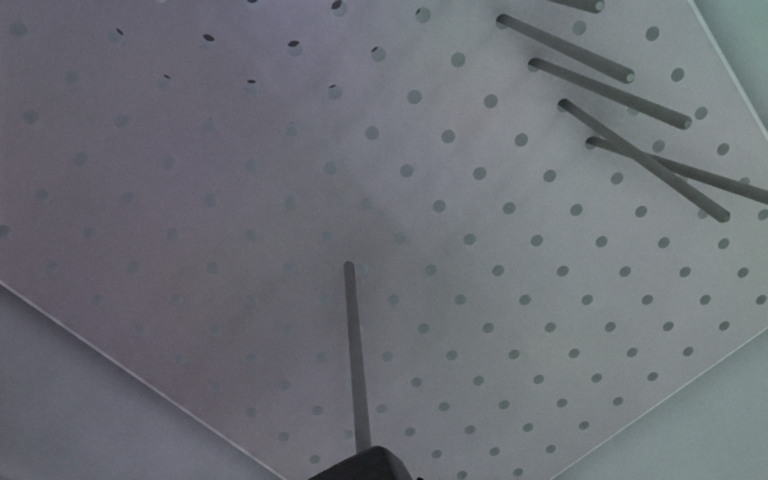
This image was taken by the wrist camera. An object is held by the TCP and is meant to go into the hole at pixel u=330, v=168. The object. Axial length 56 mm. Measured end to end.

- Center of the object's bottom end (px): (348, 264)
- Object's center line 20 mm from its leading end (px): (354, 336)
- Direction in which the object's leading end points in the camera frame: [-0.09, -0.45, 0.89]
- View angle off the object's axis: 29°
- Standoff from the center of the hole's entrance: 21 mm
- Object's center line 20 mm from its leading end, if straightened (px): (366, 334)
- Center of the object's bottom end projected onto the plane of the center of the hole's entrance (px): (335, 211)
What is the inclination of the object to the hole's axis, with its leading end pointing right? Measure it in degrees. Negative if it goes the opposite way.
+5
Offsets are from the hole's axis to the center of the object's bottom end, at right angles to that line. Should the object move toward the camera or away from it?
toward
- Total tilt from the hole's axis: 5°
